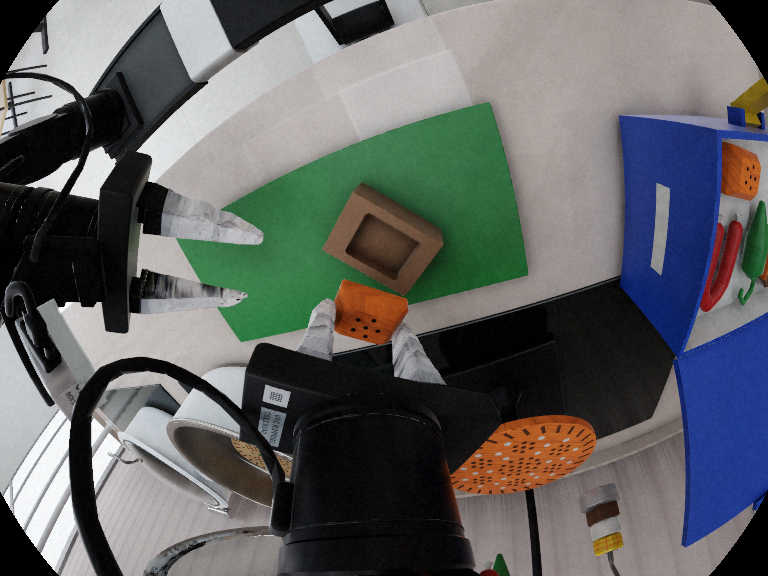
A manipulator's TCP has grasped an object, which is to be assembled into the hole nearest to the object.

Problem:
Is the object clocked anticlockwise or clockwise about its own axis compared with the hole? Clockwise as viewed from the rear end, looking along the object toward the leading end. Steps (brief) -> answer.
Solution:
Across its leading end, its midline runs from (335, 297) to (396, 315)
Matched to the hole, that would run from (337, 294) to (395, 318)
So it's rolled about 7° anticlockwise
=> Anticlockwise

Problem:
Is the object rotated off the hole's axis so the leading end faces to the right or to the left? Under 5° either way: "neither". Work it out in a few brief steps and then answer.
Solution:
Leading end at (367, 306)
10 mm back along its center line: (366, 317)
If it were straight, that would be at (364, 315)
The difference has a component of 2.4 px to the right
At about 1.58 px/mm, that's 2.4 / 1.58 = 1.5 mm
Its rear end leans asin(1.5 / 10) = 9° that way, so its leading end points to the left
=> Left

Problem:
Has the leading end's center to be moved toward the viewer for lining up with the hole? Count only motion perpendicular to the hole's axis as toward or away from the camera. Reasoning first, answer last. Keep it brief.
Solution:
Leading end at (367, 306), hole at (382, 248)
Gap along the axis ≈ 37.5 mm
Pushed straight in, it lands at (375, 278)
Its miss has a component of 31.4 px away from the viewer
Scale that way ≈ 1.19 px/mm
Offset = 31.4 / 1.19 = 26.4 mm
=> Yes

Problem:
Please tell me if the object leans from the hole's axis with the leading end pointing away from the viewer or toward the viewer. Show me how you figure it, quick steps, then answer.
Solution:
Leading end at (367, 306)
10 mm back along its center line: (366, 317)
If it were straight, that would be at (364, 315)
The difference has a component of 1.2 px away from the viewer
At about 1.24 px/mm, that's 1.2 / 1.24 = 1.0 mm
Its rear end leans asin(1.0 / 10) = 6° that way, so its leading end points toward the viewer
=> Toward
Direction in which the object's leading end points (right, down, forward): [0.00, -0.63, 0.78]
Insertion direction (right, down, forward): [0.13, -0.52, 0.85]
